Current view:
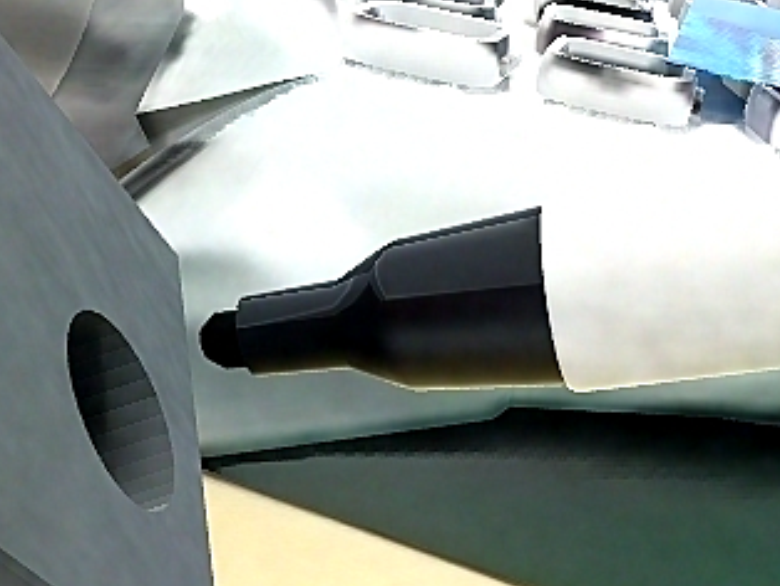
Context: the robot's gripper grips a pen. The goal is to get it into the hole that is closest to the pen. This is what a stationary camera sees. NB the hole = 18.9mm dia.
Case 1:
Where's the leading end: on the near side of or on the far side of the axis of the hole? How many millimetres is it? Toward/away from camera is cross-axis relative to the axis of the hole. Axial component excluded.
far side, 1.0 mm

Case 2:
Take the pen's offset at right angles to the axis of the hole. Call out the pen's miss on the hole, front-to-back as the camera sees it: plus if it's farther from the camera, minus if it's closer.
+1.0 mm

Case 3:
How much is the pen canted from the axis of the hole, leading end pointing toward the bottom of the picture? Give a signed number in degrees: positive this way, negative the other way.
-10

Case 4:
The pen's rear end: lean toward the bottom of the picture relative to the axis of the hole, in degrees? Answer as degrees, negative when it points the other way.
10

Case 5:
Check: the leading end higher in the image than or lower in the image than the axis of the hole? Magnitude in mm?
higher, 3.5 mm

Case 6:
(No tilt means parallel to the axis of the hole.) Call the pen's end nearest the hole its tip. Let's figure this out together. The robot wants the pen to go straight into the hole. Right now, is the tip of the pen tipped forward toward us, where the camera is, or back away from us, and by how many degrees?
Back away from us, 3 degrees.

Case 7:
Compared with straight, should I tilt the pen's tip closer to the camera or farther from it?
Closer to the camera.

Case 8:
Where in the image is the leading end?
(201, 343)

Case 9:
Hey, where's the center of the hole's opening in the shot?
(123, 411)

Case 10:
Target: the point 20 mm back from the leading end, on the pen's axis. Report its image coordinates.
(418, 313)

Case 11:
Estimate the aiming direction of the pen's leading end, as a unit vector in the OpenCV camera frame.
[-0.99, 0.11, 0.13]

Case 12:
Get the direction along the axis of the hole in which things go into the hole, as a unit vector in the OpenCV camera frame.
[-0.95, 0.30, 0.11]

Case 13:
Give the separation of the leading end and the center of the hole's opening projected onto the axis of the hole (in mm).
8.6 mm

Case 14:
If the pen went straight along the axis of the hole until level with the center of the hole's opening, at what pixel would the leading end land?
(112, 372)
